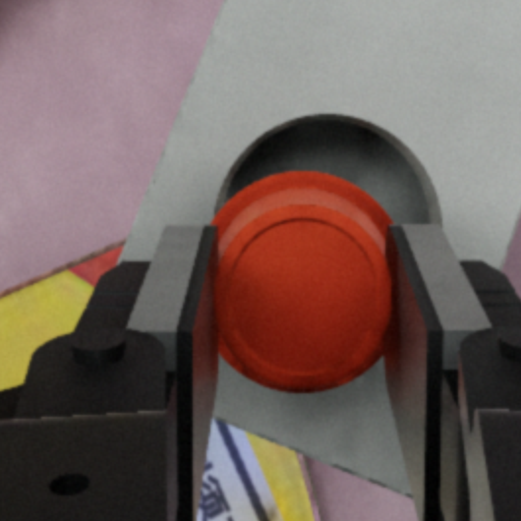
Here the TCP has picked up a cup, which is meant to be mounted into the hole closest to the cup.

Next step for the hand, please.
Shift the cup 3.8 mm right and 6.9 mm up in the image. Then guide it straight in.
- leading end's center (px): (302, 279)
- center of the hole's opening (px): (327, 229)
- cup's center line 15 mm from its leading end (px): (302, 287)
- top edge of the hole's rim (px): (327, 113)
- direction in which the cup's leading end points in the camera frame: [-0.02, 0.19, 0.98]
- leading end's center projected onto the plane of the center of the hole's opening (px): (302, 277)
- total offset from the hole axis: 7.9 mm
